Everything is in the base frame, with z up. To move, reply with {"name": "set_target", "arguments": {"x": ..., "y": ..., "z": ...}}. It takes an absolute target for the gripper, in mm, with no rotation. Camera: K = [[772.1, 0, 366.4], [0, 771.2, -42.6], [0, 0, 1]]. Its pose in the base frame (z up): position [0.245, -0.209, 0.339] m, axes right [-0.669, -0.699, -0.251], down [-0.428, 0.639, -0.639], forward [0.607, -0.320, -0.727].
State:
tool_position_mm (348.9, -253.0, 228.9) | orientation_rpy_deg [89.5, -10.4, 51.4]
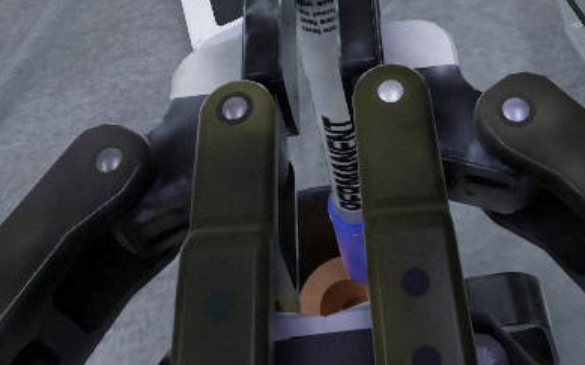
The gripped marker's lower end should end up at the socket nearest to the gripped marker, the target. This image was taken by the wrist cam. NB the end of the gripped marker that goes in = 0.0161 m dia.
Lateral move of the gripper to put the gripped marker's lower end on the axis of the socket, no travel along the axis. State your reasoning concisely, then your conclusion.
Now at (348.9, -253.0, 228.9)
Move by (-3.4, 15.2, 0.0)
x: 348.9 - 3.4 = 345.5
y: -253.0 + 15.2 = -237.8
z: 228.9 + 0.0 = 228.9
Answer: {"name": "set_target", "arguments": {"x": 345.5, "y": -237.8, "z": 228.9}}
